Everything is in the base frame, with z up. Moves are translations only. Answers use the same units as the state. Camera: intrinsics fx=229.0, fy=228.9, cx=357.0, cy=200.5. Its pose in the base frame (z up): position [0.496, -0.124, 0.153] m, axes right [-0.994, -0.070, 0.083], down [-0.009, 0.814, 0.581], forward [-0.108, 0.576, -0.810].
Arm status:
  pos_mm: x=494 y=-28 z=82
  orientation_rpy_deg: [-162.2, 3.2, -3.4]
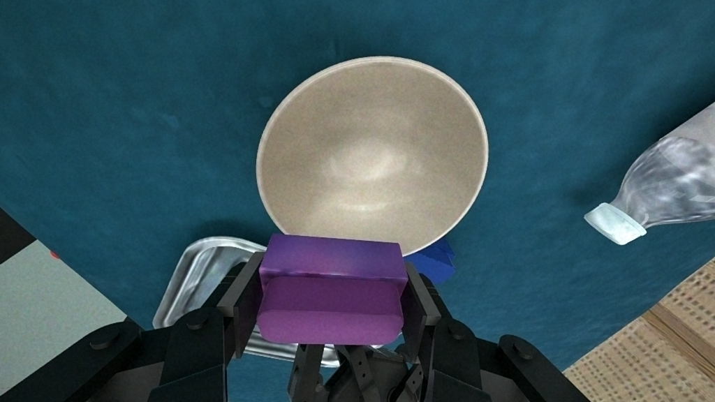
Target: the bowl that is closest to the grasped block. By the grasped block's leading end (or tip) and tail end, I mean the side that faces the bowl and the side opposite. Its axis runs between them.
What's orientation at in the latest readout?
[-162.2, 3.2, -3.4]
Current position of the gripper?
x=494 y=-28 z=82
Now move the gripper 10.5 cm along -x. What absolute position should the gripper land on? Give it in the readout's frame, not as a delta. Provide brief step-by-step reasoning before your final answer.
Now at x=494 y=-28 z=82
Move by x=-105 y=0 z=0
x: 494 - 105 = 389
y: -28 + 0 = -28
z: 82 + 0 = 82
Final answer: x=389 y=-28 z=82
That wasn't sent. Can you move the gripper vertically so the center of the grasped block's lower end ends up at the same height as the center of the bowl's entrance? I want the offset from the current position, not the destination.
x=0 y=0 z=-21
